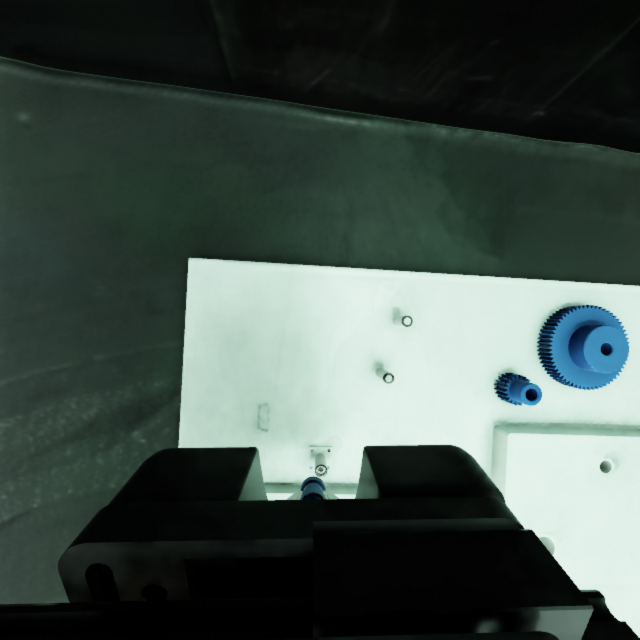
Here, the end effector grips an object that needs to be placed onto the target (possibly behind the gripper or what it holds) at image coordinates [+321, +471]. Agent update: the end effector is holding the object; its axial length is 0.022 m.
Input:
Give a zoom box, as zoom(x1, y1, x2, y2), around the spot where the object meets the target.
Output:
zoom(250, 450, 350, 550)
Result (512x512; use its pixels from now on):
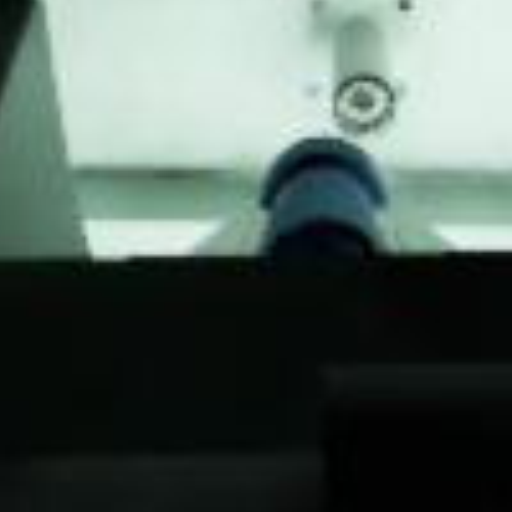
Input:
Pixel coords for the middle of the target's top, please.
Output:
(364, 109)
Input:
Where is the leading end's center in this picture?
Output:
(323, 199)
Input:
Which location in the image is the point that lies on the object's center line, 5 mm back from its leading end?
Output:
(322, 226)
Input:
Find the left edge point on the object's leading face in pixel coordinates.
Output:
(259, 204)
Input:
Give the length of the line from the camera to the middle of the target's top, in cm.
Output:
19.4 cm
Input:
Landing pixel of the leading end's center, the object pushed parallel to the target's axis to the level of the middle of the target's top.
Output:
(319, 87)
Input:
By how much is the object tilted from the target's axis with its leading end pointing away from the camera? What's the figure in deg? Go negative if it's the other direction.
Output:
5
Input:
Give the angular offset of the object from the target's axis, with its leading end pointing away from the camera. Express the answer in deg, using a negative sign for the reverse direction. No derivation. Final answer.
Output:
5
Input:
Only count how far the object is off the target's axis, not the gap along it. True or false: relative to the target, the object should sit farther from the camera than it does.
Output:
True
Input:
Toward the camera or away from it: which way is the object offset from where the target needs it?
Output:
Toward
